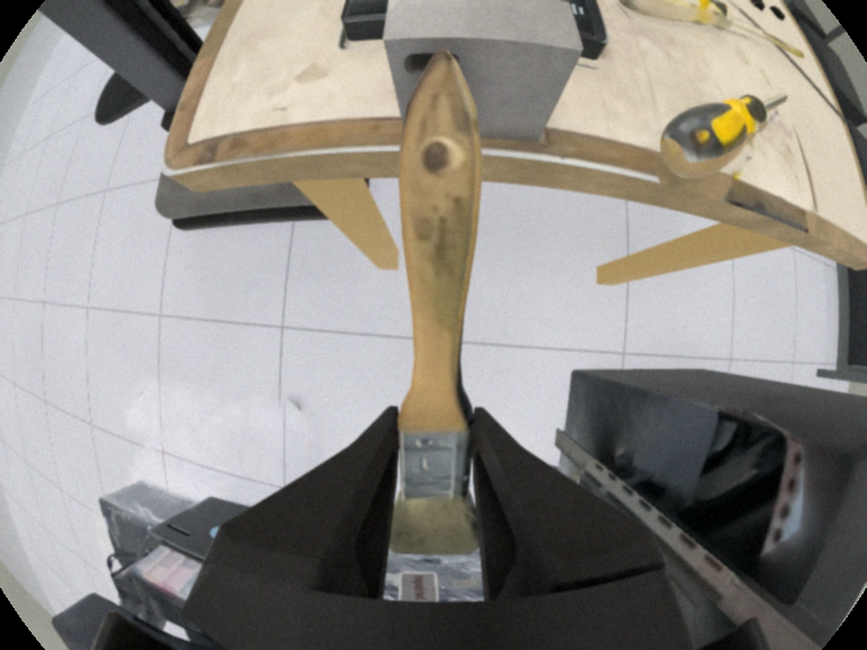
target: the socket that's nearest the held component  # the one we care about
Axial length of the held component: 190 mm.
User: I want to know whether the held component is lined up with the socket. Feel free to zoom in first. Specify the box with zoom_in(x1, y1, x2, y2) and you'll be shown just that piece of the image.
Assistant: zoom_in(340, 0, 590, 250)
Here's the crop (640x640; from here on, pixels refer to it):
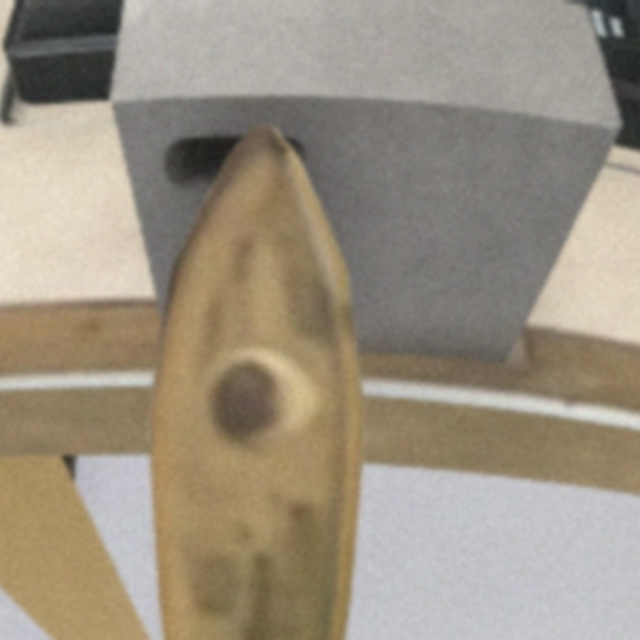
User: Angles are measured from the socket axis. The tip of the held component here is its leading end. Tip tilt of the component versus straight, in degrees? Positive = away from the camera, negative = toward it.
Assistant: -18°
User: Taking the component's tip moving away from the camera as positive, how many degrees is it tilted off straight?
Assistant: -18°
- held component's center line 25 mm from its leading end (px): [260, 334]
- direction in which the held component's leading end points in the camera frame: [0.01, -0.95, -0.31]
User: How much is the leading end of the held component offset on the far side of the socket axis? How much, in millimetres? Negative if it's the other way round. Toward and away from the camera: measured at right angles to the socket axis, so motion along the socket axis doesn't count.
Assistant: -8.1
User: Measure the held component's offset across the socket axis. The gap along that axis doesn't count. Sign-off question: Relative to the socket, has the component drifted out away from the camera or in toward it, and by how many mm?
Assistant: In toward the camera, 8.1 mm
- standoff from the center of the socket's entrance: 2.2 mm
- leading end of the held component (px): [262, 131]
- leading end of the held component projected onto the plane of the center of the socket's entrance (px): [262, 118]
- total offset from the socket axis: 8.6 mm
